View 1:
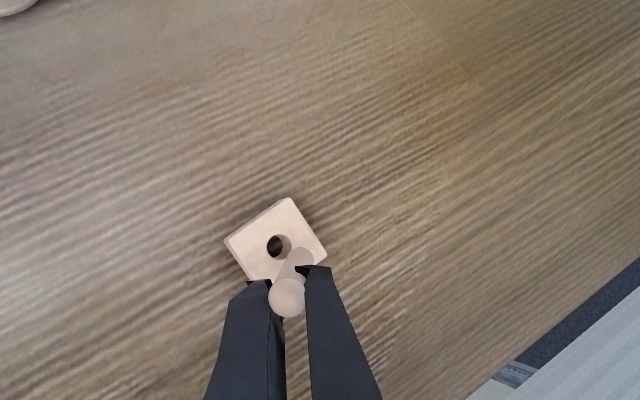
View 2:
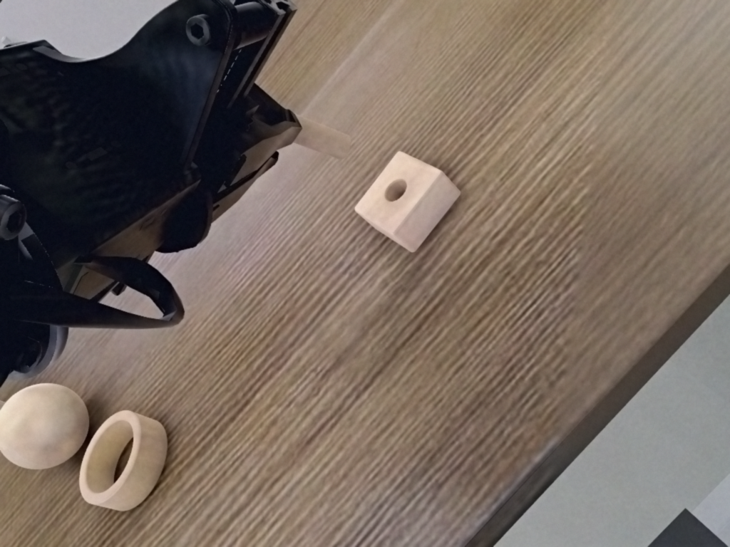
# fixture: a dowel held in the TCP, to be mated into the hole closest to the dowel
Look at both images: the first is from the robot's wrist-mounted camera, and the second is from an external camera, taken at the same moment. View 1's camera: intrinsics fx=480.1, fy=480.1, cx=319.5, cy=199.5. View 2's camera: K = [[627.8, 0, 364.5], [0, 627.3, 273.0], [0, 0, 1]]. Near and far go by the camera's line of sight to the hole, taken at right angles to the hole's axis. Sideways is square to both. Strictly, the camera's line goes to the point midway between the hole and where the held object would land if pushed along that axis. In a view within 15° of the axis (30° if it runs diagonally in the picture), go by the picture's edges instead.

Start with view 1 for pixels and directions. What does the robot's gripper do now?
Swing the dowel's rear end 19° to the right and 6° toward the top of the picture, pivoting on its leading end. Move the dowel 4 mm toward the top of the picture. Then slide it straight in.

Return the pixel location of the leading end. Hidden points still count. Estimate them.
[300, 260]

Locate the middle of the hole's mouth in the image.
[279, 247]

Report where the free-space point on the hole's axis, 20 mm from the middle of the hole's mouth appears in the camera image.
[292, 248]

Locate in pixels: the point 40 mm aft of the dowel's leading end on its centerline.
[289, 286]

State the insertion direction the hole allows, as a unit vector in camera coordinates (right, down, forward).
[-0.31, 0.07, 0.95]

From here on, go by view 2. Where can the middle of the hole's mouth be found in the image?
[395, 189]

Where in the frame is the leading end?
[344, 147]

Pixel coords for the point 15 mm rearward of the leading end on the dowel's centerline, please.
[307, 133]

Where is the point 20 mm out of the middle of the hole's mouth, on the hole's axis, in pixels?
[364, 159]

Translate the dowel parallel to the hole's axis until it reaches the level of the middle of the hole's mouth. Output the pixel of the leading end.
[395, 197]

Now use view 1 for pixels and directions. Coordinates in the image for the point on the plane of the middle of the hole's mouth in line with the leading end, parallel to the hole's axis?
[278, 256]

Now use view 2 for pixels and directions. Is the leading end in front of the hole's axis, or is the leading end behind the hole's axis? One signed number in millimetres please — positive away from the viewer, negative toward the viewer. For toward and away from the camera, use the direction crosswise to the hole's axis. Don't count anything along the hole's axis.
-3

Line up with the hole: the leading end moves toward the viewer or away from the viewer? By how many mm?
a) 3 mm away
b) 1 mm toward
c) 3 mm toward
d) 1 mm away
a
